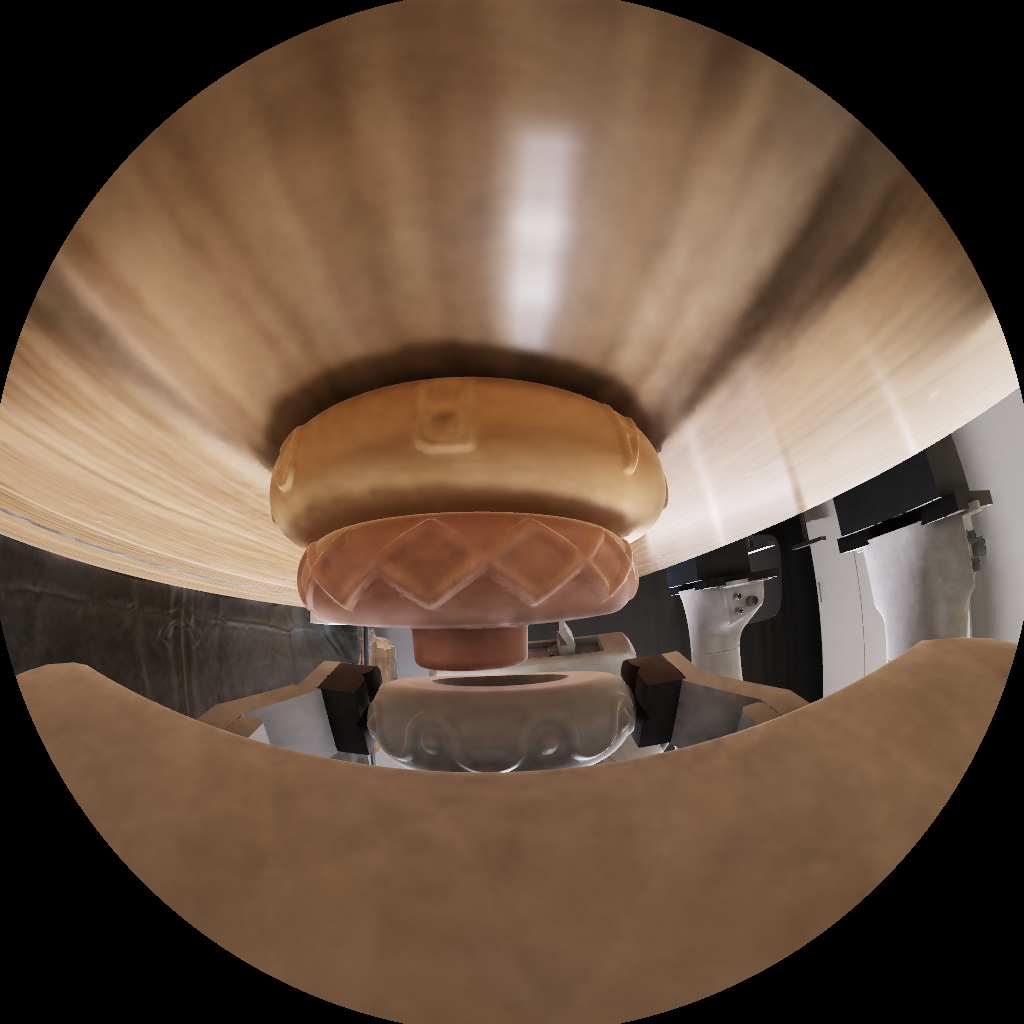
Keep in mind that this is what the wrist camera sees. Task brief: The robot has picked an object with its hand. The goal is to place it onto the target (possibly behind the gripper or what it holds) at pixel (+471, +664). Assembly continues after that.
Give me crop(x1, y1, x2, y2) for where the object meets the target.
crop(370, 480, 700, 810)
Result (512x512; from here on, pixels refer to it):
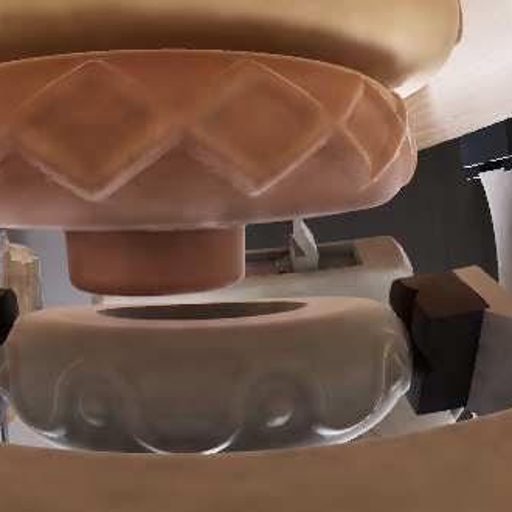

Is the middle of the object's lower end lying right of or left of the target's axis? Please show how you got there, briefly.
Leading end at (202, 310), target at (157, 286)
Gap along the axis ≈ 4.4 mm
Pushed straight on, it lands at (200, 282)
Its miss has a component of 43.0 px right
Scale that way ≈ 6.7 px/mm
Offset = 43.0 / 6.7 = 6.4 mm
Final answer: Right

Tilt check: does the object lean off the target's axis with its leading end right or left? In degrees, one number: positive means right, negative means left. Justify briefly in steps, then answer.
Leading end at (202, 310)
20 mm back along its center line: (208, 432)
If it were straight, that would be at (209, 429)
The difference has a component of 2.2 px left
At about 6.53 px/mm, that's 2.2 / 6.53 = 0.3 mm
Its back end leans asin(0.3 / 20) = 1° that way, so its leading end points right
Final answer: 1

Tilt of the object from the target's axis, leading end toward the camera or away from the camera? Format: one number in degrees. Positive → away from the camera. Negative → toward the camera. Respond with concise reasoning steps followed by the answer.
Leading end at (202, 310)
20 mm back along its center line: (208, 432)
If it were straight, that would be at (209, 429)
The difference has a component of 4.0 px toward the camera
At about 2.27 px/mm, that's 4.0 / 2.27 = 1.8 mm
Its back end leans asin(1.8 / 20) = 5° that way, so its leading end points away from the camera
Final answer: 5

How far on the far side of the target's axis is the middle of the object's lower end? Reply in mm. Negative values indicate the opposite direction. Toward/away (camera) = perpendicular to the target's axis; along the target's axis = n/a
2.6

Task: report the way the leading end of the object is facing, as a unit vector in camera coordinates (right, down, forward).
[-0.05, -0.93, 0.38]

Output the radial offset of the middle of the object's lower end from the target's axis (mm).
6.9
